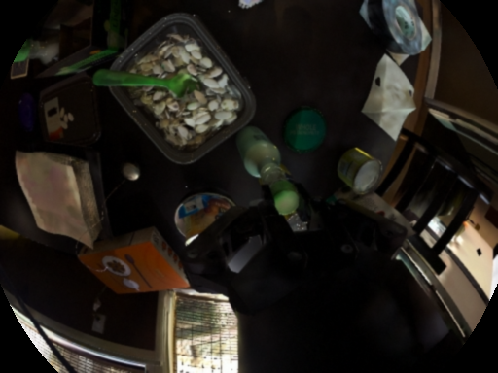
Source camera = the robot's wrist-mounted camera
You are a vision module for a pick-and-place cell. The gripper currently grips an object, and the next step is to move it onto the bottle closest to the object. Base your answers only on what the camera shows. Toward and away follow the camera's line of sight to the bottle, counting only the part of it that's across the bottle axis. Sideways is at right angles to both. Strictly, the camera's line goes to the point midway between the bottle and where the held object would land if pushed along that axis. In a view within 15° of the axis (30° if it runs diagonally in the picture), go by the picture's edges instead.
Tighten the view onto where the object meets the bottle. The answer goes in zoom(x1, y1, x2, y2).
zoom(220, 140, 320, 240)
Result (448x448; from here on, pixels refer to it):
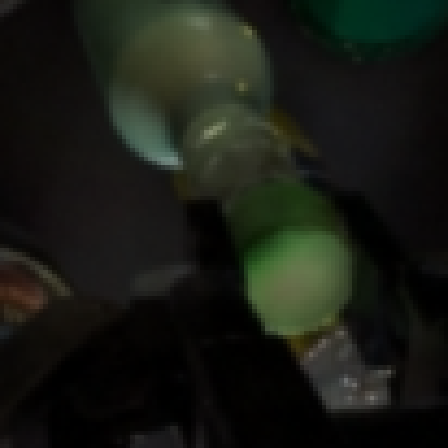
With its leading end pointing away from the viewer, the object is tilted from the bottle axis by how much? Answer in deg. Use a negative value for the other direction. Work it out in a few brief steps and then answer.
If it were straight, the object would be seen about 39° from end-on
It's seen about 30° from end-on
Its back end leans 39 - 30 = 9° toward the viewer, so its leading end points away from the viewer
=> 9
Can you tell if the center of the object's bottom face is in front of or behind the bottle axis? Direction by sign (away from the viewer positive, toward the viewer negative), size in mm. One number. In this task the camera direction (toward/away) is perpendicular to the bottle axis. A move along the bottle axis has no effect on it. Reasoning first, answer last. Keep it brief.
Leading end at (276, 237), bottle at (265, 213)
Gap along the axis ≈ 8.5 mm
Pushed straight on, it lands at (264, 215)
Its miss has a component of 0.8 px away from the viewer
Scale that way ≈ 3.74 px/mm
Offset = 0.8 / 3.74 = 0.2 mm
=> 0.2
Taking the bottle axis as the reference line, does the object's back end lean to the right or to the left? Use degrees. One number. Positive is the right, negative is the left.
-3
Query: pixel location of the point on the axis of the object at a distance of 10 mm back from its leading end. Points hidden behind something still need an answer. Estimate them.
(286, 260)
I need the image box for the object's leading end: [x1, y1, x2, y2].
[216, 181, 335, 289]
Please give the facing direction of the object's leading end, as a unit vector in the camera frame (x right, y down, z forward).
[-0.04, -0.43, 0.90]
